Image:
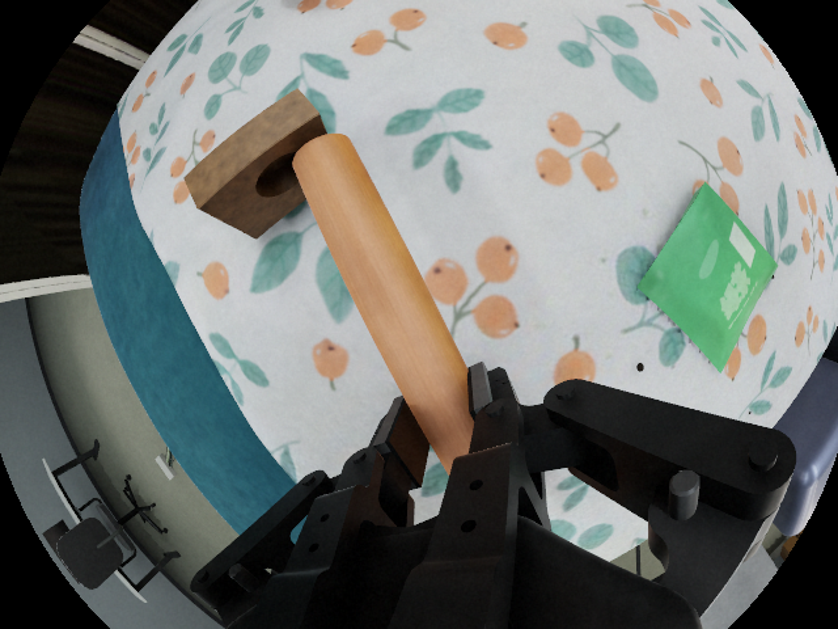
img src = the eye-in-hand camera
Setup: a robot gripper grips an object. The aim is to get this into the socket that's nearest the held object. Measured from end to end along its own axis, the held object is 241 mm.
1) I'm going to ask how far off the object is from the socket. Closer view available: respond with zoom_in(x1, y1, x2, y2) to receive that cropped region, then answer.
zoom_in(160, 80, 480, 400)
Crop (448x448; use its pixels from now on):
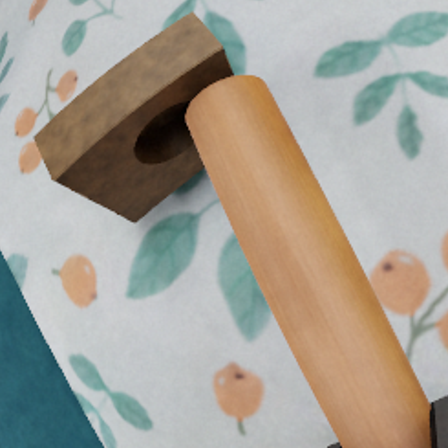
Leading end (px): (225, 101)
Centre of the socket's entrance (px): (172, 133)
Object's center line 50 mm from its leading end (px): (294, 243)
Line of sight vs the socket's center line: 56°
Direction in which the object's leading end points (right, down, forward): [-0.45, -0.89, -0.06]
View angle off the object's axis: 58°
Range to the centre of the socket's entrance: 14.1 cm
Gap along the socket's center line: 4.8 mm
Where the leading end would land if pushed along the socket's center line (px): (217, 91)
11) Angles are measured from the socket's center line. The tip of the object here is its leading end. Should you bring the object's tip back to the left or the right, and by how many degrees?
The left, 10°
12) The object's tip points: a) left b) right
b
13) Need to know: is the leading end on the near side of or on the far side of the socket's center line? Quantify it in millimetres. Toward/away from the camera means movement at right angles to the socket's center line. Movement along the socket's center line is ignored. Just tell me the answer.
Near side, 3.9 mm
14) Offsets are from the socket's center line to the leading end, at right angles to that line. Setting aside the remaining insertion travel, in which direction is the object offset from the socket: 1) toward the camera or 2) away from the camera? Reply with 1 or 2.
1
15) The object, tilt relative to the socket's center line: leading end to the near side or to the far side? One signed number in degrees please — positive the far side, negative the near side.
-2
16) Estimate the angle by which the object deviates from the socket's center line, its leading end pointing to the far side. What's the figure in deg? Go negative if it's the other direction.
-2
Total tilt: 10°
